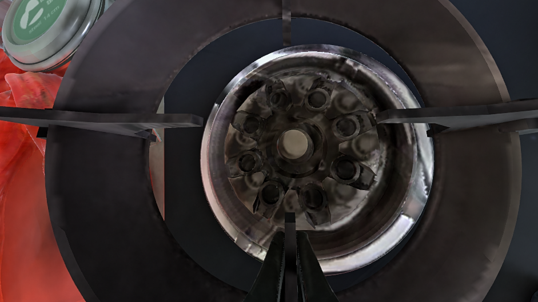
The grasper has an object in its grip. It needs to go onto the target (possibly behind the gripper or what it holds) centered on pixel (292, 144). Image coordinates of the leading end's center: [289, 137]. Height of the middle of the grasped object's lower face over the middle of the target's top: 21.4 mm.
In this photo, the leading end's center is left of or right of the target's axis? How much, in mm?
Right, 1 mm
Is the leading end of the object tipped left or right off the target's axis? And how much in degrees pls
Left, 10 degrees
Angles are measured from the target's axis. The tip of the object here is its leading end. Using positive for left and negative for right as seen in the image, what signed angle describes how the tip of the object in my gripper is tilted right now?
10°
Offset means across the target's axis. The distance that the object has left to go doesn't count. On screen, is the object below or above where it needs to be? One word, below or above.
above
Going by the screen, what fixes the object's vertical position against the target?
Bring it lower
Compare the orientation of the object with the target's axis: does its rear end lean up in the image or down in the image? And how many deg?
Up, 1 degree
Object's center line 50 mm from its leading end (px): [288, 115]
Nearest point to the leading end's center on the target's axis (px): [288, 139]
